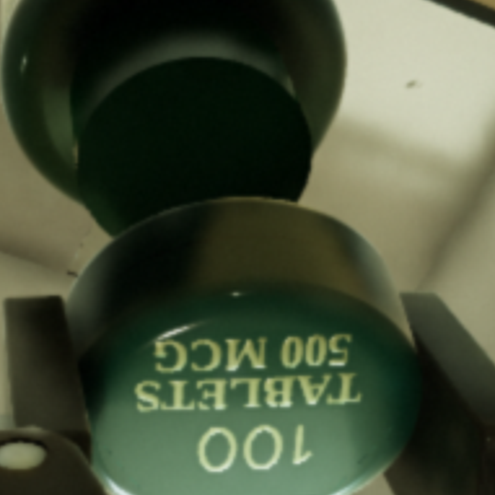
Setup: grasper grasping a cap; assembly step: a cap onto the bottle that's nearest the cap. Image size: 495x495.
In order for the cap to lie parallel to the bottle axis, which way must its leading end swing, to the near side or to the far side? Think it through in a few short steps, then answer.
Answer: Leading end at x=228, y=320
10 mm back along its center line: x=238, y=385
If it were straight, that would be at x=241, y=374
The difference has a component of 10.8 px to the far side
At about 7.03 px/mm, that's 10.8 / 7.03 = 1.5 mm
Its back end leans asin(1.5 / 10) = 9° that way, so its leading end points to the near side
So: Far side

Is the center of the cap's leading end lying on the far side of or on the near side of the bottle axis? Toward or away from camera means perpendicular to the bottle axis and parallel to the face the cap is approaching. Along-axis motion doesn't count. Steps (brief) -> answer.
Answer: Leading end at x=228, y=320, bottle at x=194, y=163
Gap along the axis ≈ 23.4 mm
Pushed straight on, it lands at x=203, y=213
Its miss has a component of 50.5 px to the far side
Scale that way ≈ 6.49 px/mm
Offset = 50.5 / 6.49 = 7.8 mm
So: Far side

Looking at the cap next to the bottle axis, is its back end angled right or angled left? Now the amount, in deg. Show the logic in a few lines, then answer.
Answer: Leading end at x=228, y=320
10 mm back along its center line: x=238, y=385
If it were straight, that would be at x=241, y=374
The difference has a component of 5.0 px left
At about 9.0 px/mm, that's 5.0 / 9.0 = 0.6 mm
Its back end leans asin(0.6 / 10) = 3° that way, so its leading end points right
So: Left, 3°

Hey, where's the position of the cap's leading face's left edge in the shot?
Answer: x=65, y=349

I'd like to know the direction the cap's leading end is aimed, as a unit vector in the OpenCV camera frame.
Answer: [-0.02, -0.61, 0.79]

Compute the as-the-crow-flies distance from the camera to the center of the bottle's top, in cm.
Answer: 18.3 cm

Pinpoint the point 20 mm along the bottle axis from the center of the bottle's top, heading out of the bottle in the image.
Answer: x=214, y=249

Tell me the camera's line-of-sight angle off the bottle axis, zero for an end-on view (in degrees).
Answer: 31°

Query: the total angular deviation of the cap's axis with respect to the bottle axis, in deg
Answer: 9°
